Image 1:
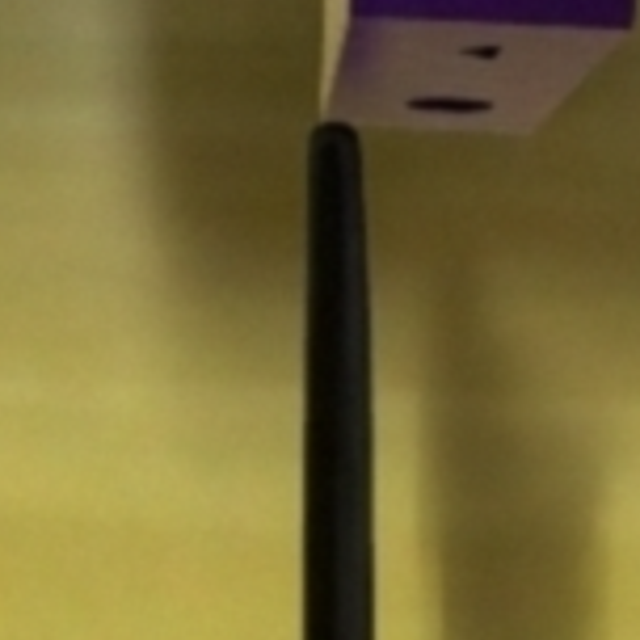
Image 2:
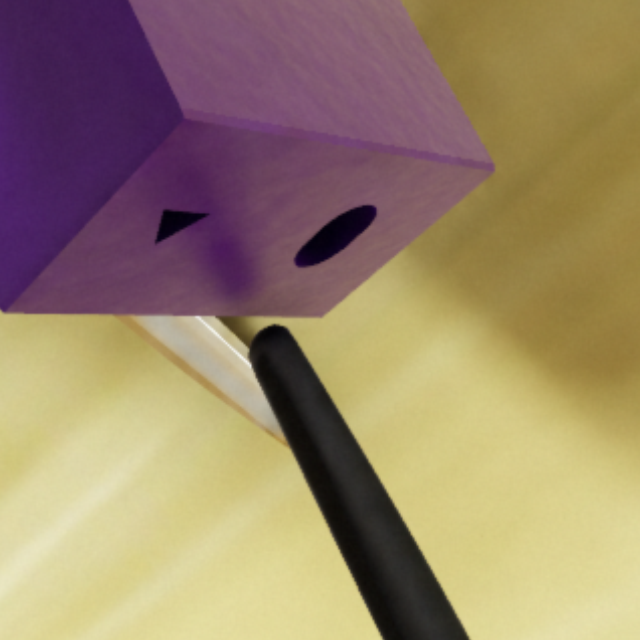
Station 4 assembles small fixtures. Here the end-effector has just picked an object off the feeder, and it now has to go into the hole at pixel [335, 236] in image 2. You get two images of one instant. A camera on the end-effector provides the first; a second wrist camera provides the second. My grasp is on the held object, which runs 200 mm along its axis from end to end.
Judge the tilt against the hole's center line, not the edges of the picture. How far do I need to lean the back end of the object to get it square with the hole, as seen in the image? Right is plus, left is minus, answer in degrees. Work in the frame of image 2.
-2°

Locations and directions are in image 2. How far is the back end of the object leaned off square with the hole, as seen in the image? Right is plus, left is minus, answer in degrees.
2°

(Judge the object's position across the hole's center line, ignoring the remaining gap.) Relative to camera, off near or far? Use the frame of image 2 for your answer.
Far

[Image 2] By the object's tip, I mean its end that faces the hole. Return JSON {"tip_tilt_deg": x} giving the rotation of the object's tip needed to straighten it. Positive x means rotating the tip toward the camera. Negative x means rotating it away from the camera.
{"tip_tilt_deg": 3}

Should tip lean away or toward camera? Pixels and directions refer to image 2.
toward

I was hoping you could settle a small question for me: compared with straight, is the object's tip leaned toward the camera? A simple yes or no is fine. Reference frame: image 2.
No

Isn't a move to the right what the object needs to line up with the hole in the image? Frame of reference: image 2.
Yes

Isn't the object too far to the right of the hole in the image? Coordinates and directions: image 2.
No

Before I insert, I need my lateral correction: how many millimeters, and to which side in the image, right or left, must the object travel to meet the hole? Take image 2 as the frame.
7.9 mm, right
